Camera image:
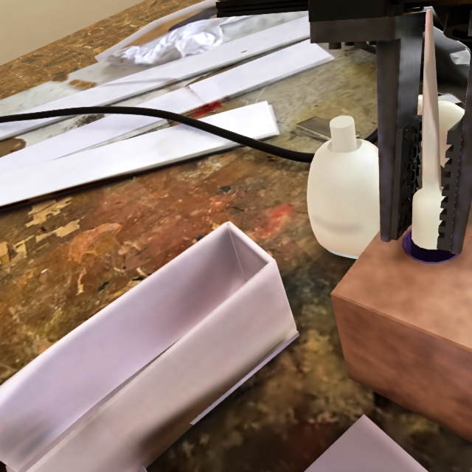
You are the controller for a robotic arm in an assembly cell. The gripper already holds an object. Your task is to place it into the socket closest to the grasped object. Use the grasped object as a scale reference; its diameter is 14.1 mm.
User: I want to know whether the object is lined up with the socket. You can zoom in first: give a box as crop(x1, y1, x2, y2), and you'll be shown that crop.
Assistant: crop(282, 100, 472, 290)
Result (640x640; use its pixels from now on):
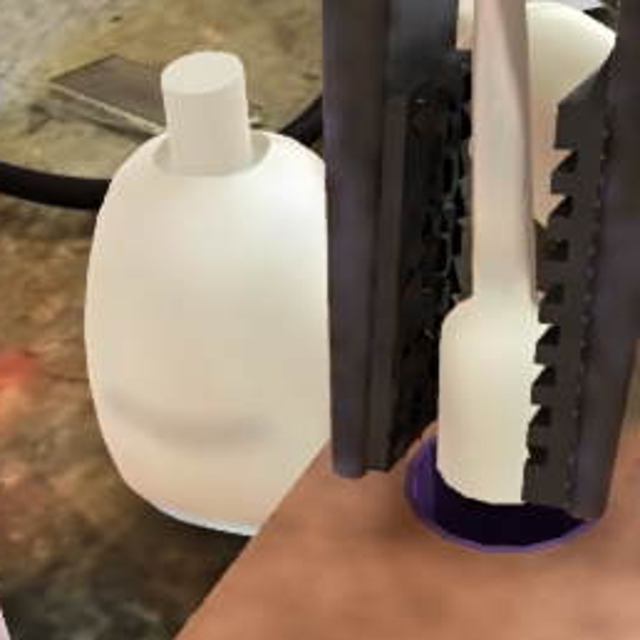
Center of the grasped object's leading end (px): (508, 460)
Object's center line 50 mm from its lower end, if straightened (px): (503, 47)
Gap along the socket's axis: 3.1 mm
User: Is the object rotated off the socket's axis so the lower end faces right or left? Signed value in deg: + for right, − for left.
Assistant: 0
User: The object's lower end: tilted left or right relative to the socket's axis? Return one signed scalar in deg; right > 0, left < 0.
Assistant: 0
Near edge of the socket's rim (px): (508, 547)
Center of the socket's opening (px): (507, 481)
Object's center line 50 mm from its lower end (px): (501, 24)
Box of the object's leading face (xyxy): [437, 419, 580, 503]
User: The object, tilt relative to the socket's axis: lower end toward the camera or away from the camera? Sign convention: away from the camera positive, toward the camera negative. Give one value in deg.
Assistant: -5
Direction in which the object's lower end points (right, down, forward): [0.24, 0.77, 0.59]
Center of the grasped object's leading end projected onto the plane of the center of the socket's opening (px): (508, 481)
